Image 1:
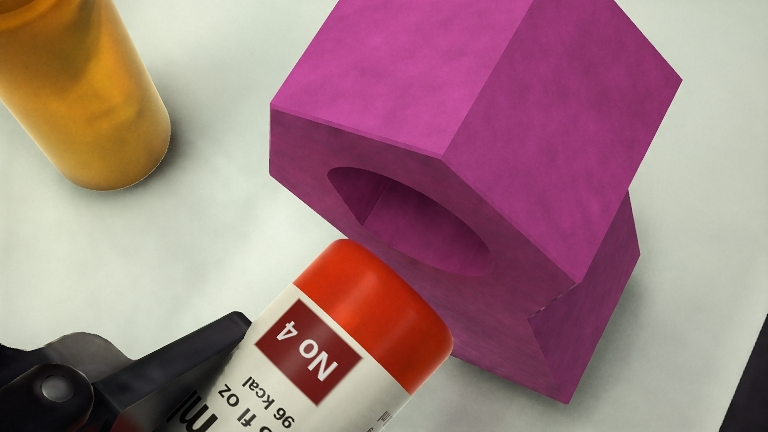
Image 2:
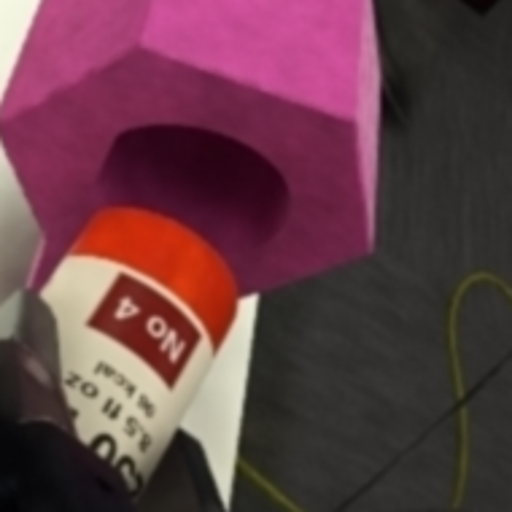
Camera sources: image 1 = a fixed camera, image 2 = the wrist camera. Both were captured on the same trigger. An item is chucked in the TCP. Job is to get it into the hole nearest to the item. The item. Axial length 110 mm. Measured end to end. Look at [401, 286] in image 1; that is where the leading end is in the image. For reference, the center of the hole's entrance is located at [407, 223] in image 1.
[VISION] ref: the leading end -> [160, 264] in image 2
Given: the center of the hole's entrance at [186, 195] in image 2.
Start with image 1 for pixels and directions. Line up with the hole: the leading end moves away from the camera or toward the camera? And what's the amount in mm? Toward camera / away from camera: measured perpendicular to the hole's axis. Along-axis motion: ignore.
toward, 8.6 mm
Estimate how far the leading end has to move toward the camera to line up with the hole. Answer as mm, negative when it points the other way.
8.6
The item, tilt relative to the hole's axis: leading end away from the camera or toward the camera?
toward
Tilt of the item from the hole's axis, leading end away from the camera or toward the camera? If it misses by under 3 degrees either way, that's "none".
toward
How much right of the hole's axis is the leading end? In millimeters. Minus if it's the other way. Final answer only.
5.1
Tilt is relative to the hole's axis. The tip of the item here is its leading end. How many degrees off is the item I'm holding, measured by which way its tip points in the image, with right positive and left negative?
13°
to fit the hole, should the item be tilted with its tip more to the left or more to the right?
left
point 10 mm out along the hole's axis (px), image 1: [383, 266]
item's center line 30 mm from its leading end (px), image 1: [297, 397]
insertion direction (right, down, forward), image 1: [0.49, -0.82, 0.31]
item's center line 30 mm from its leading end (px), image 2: [83, 391]
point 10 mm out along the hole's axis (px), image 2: [177, 239]
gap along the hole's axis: 9.3 mm
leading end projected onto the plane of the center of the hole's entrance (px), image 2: [169, 224]
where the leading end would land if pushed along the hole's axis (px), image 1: [423, 248]
